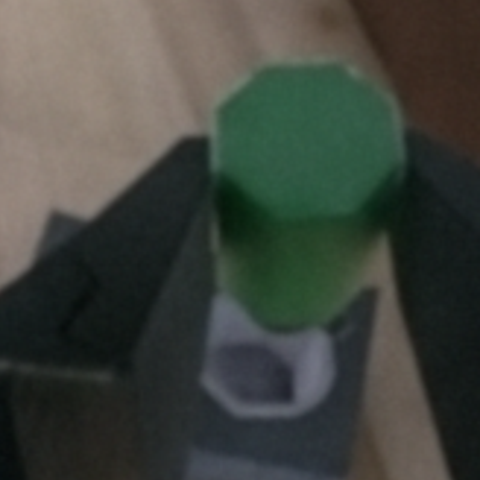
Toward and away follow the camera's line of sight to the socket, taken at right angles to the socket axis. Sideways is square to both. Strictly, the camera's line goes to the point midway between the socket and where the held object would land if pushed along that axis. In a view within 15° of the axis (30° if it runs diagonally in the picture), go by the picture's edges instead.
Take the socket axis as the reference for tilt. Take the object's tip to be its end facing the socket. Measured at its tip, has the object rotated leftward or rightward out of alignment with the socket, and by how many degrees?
Rightward, 6°
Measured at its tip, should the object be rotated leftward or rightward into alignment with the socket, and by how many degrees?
Leftward, 6°
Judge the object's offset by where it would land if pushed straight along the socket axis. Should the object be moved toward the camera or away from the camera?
away from the camera
